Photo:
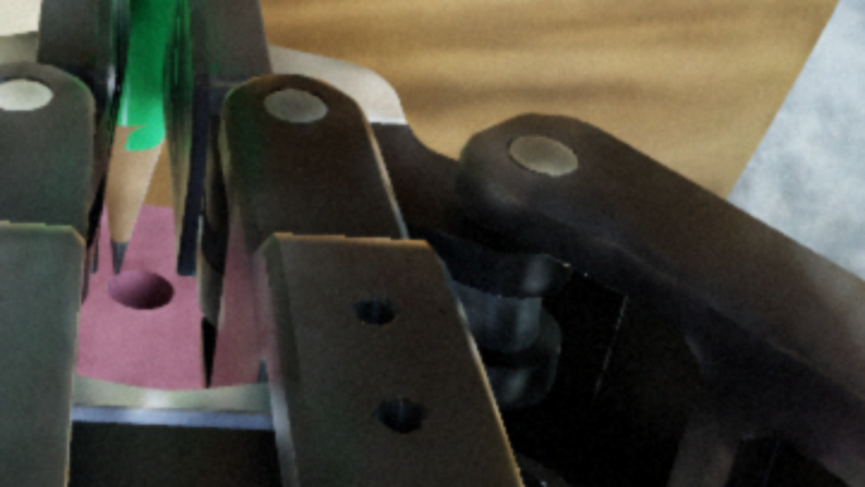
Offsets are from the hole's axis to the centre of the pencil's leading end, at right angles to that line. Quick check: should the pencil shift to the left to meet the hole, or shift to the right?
It should shift to the right.

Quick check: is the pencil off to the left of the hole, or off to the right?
It's off to the left.

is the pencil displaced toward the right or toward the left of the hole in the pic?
toward the left

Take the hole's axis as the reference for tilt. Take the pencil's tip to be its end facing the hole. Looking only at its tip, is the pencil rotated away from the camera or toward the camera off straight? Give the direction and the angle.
Away from the camera, 6°

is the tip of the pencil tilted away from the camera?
yes
